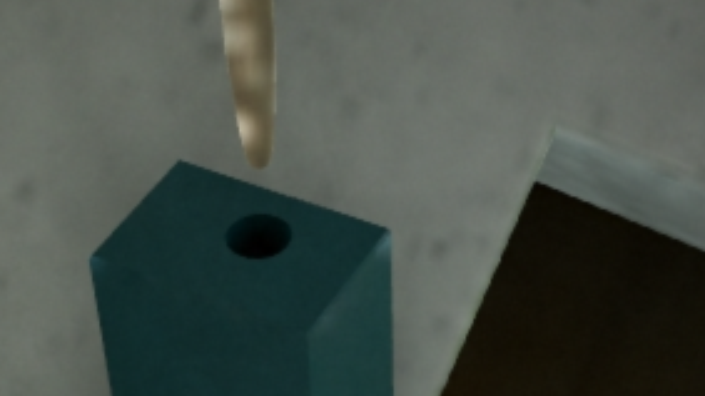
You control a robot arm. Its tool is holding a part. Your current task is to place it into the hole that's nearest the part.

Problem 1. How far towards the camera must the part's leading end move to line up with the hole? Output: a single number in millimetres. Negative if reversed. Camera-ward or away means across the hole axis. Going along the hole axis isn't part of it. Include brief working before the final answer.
Leading end at (259, 165), hole at (258, 236)
Gap along the axis ≈ 17.8 mm
Pushed straight in, it lands at (268, 284)
Its miss has a component of 49.1 px towards the camera
Scale that way ≈ 5.74 px/mm
Offset = 49.1 / 5.74 = 8.6 mm
So: -8.6

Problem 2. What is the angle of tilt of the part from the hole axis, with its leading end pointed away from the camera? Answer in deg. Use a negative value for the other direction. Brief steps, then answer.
Leading end at (259, 165)
10 mm back along its center line: (253, 91)
If it were straight, that would be at (254, 91)
The difference has a component of 0.6 px away from the camera
At about 5.79 px/mm, that's 0.6 / 5.79 = 0.1 mm
Its back end leans asin(0.1 / 10) = 1° that way, so its leading end points towards the camera
So: -1
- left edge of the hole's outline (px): (224, 238)
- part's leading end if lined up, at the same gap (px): (249, 117)
